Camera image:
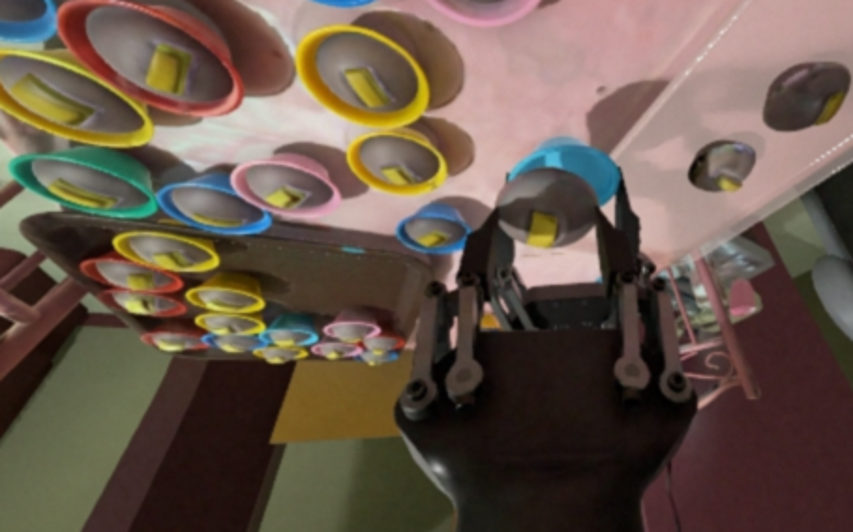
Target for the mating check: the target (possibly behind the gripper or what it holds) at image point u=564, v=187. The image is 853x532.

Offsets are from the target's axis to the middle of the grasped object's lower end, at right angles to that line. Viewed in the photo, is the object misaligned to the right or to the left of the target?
Left
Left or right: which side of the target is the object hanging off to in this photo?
left
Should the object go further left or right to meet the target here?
right
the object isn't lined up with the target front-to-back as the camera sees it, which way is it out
forward, toward the camera
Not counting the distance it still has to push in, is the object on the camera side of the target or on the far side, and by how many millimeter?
On the camera side, 8.5 mm.
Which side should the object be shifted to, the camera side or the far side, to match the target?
The far side, 8.5 mm.
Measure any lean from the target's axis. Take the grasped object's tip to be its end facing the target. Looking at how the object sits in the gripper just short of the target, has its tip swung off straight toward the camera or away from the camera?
Its tip has swung 12.9° away from the camera.
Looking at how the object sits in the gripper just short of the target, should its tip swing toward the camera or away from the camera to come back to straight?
Its tip should swing 12.9° toward the camera.
